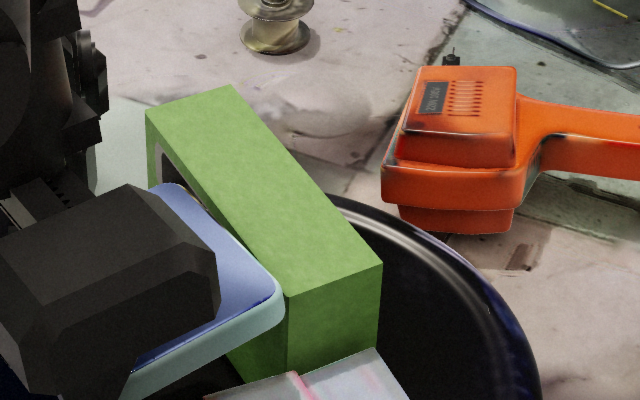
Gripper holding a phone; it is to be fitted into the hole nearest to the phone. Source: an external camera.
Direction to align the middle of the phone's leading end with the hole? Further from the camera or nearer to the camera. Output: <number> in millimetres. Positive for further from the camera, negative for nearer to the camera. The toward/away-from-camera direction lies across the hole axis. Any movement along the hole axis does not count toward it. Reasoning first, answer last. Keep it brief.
Leading end at [232, 243], hole at [210, 231]
Gap along the axis ≈ 5.1 mm
Pushed straight in, it lands at [244, 239]
Its miss has a component of 30.6 px nearer to the camera
Scale that way ≈ 0.89 px/mm
Offset = 30.6 / 0.89 = 34.4 mm
Answer: 34.4
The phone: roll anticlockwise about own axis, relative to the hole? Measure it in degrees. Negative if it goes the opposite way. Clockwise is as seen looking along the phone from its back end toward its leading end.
4
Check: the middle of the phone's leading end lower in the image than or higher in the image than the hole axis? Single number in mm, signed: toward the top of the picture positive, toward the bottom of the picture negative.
-6.8
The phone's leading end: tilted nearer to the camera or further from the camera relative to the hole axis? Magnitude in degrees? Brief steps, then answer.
Leading end at [232, 243]
50 mm back along its center line: [113, 305]
If it were straight, that would be at [106, 286]
The difference has a component of 1.2 px further from the camera
At about 0.73 px/mm, that's 1.2 / 0.73 = 1.6 mm
Its back end leans asin(1.6 / 50) = 2° that way, so its leading end points nearer to the camera
Answer: Nearer, 2 degrees
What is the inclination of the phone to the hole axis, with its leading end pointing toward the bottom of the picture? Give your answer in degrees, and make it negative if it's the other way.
-8
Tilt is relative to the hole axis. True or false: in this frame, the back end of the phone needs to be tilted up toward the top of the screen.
True
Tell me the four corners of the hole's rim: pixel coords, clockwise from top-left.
[161, 148], [263, 283], [262, 321], [162, 185]
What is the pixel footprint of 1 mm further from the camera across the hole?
0.8
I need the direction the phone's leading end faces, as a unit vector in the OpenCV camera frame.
[0.83, -0.43, 0.36]
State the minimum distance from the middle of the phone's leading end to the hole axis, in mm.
35.1 mm
